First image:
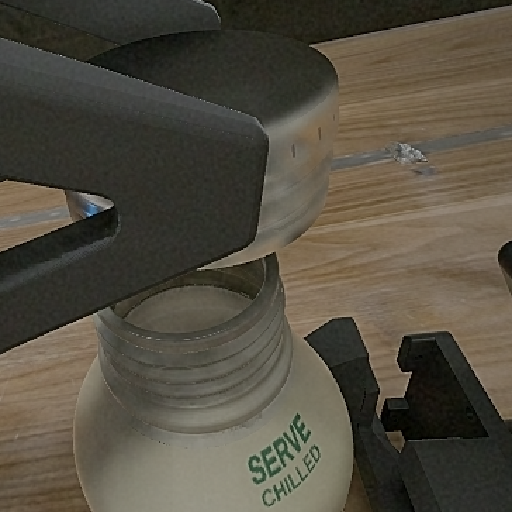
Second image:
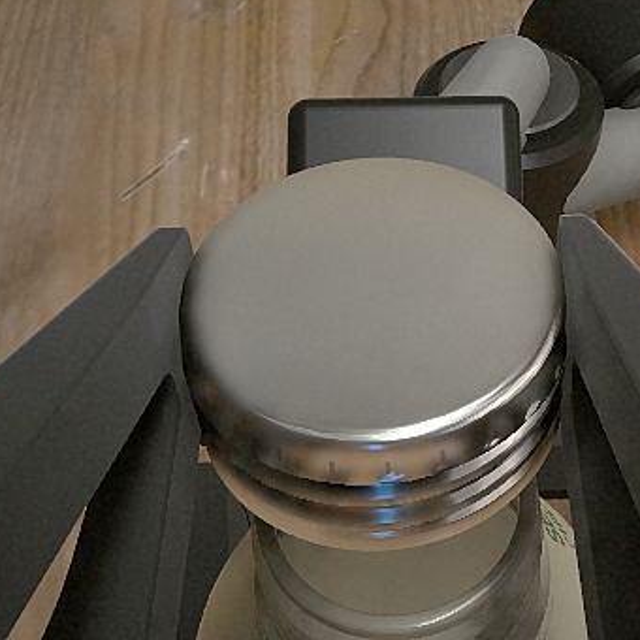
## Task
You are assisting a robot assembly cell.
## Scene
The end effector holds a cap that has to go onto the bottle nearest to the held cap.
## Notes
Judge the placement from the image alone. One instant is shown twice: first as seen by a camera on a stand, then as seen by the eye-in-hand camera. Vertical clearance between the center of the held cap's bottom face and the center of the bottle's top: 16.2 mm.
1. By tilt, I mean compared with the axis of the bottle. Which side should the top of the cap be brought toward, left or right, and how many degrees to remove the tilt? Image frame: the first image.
Left, 3°
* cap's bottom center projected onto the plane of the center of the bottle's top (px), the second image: (389, 461)
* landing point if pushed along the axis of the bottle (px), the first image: (201, 259)
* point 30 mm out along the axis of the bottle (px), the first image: (154, 105)
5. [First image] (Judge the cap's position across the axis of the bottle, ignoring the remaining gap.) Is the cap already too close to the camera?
No
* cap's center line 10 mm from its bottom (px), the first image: (188, 123)
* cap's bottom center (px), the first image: (191, 183)
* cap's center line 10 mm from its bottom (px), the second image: (377, 326)
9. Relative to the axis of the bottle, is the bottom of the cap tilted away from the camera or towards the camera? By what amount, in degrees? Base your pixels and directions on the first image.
0°
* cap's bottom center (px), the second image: (382, 386)
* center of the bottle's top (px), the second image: (396, 490)
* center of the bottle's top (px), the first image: (179, 265)
